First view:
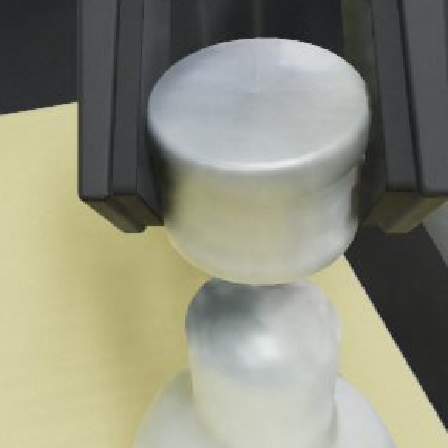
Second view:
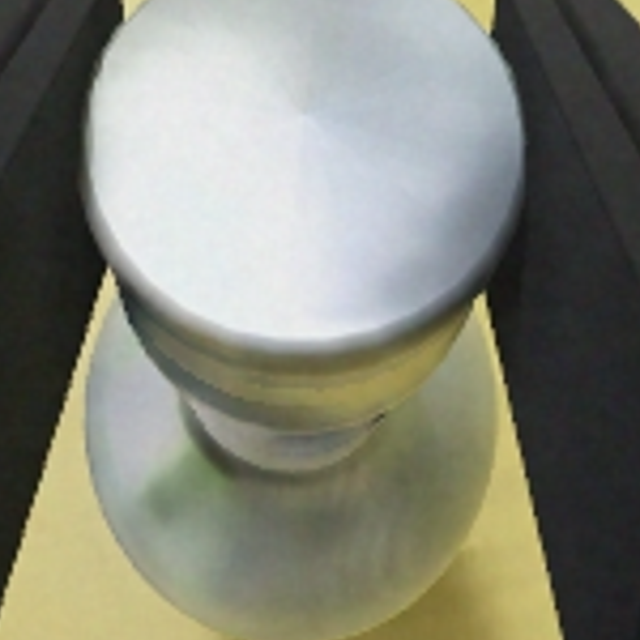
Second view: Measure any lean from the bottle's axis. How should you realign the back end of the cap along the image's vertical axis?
Tilt it down
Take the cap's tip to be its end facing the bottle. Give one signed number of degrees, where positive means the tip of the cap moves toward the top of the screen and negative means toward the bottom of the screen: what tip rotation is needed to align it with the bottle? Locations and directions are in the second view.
4.7
